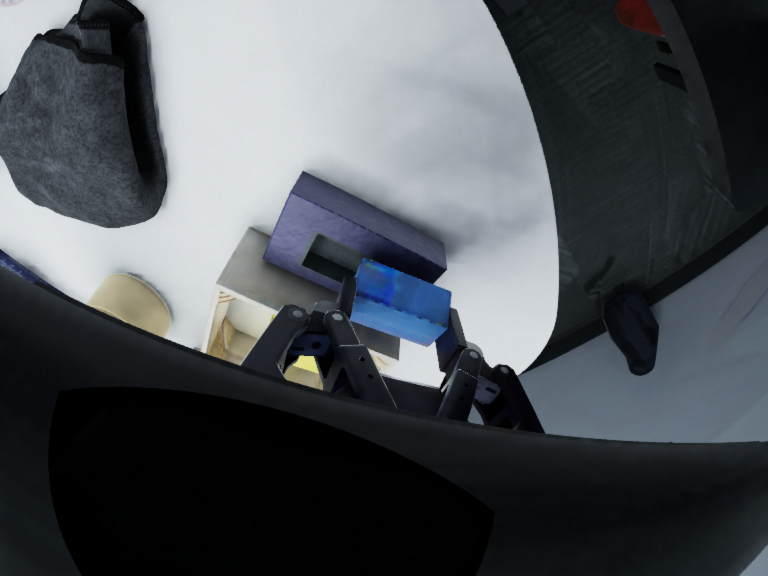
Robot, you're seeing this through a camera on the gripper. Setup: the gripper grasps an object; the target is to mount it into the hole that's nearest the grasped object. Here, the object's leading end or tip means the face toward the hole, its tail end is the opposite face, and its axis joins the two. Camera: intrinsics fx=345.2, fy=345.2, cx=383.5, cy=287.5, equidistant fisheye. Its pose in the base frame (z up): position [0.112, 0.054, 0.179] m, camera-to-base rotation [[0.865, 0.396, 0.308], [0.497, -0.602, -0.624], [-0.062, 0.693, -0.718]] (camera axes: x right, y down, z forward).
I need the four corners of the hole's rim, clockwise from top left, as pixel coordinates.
(317, 233), (403, 273), (380, 300), (300, 264)
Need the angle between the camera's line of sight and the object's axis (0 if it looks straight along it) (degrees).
52.5°
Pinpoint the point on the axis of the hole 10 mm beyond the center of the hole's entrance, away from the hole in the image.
(349, 279)
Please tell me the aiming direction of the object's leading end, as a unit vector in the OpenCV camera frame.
[0.19, -0.78, 0.60]
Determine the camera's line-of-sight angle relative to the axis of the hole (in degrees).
41.8°
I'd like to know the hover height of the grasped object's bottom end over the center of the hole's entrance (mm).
8.0 mm
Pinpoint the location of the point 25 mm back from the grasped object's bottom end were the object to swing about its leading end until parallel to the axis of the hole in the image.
(399, 316)
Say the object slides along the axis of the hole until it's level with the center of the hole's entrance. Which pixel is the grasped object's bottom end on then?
(401, 278)
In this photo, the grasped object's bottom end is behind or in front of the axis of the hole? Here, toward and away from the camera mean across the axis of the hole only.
Behind
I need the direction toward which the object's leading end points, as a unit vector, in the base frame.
[0.04, 0.19, -0.98]
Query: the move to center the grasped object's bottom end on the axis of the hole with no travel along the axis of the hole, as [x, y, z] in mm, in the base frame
[-31.4, -10.8, 0.0]
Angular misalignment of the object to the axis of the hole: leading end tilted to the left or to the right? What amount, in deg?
Right, 6.6°
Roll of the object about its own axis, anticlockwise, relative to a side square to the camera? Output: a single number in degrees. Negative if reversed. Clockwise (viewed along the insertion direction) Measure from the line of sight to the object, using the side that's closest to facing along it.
-14.6
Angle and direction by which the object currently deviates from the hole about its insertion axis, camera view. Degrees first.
9.3° counterclockwise
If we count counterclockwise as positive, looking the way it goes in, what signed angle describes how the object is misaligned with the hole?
9.3°
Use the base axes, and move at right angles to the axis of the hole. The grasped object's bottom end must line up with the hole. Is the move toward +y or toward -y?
-y
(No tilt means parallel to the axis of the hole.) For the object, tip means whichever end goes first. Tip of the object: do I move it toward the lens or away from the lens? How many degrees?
Away from the lens, 9.1°
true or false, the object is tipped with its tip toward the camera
true
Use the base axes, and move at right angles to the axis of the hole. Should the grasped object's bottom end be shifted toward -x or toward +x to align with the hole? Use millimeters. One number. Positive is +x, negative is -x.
-31.4
